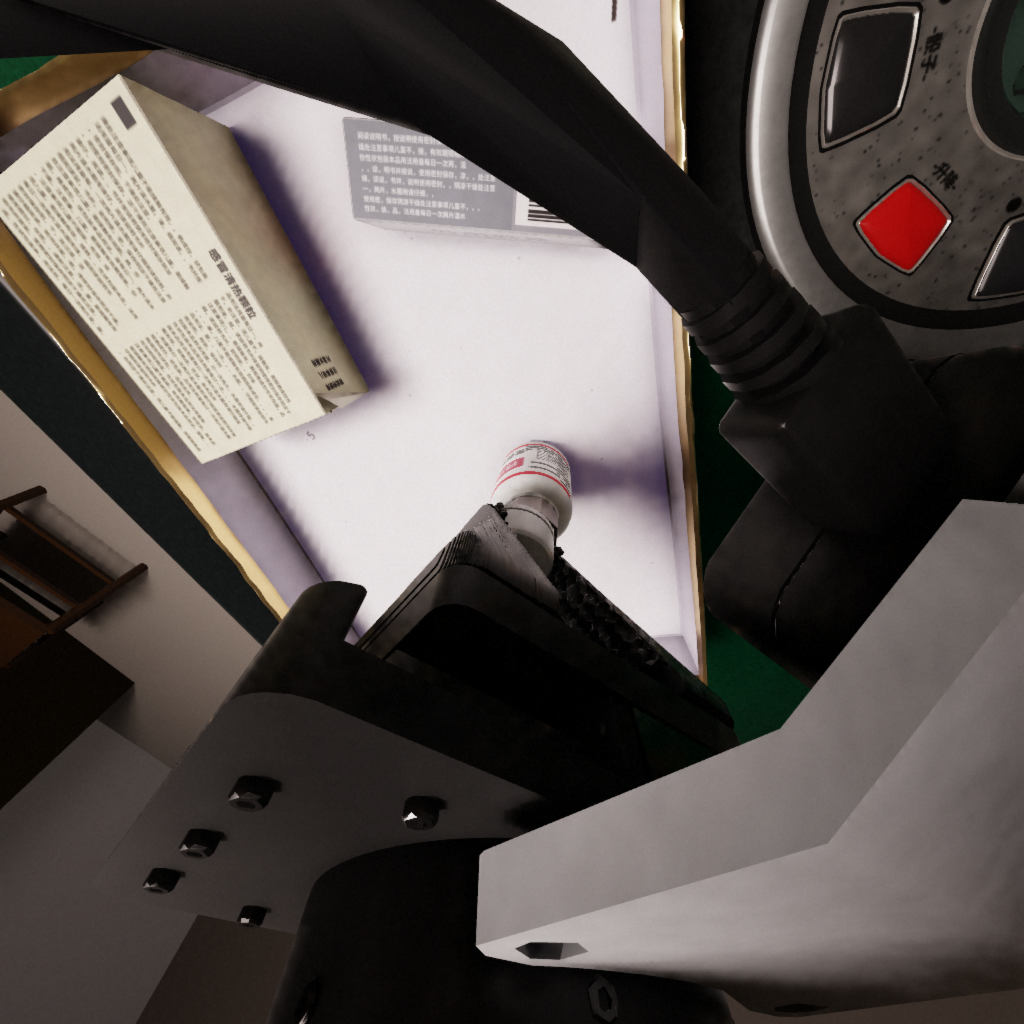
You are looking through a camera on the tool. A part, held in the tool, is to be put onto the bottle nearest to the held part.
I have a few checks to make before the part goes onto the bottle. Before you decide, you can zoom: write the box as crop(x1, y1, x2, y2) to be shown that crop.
crop(430, 460, 570, 600)
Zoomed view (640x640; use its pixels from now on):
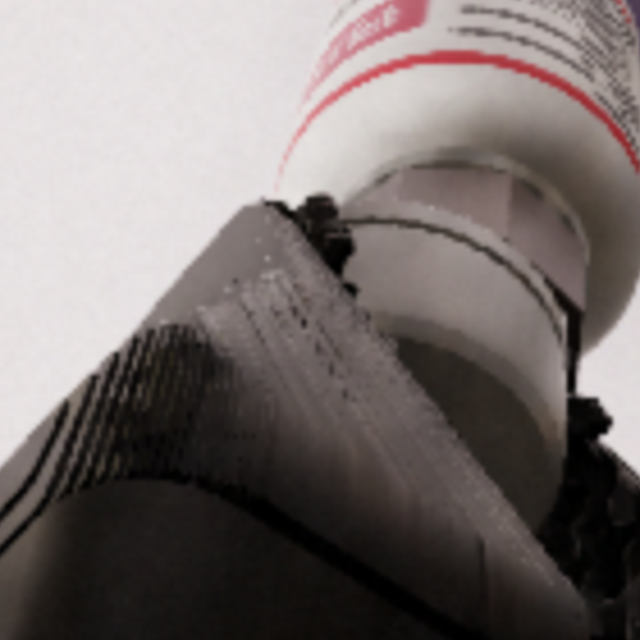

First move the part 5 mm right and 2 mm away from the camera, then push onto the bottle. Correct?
No. Swing the part's rear end 5° towards the camera, pivoting on its leading end. Then make that move, and guide it straight on.
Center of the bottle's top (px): [445, 349]
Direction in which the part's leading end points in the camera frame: [0.08, -0.58, 0.81]
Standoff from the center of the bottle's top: 3 mm
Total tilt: 5°
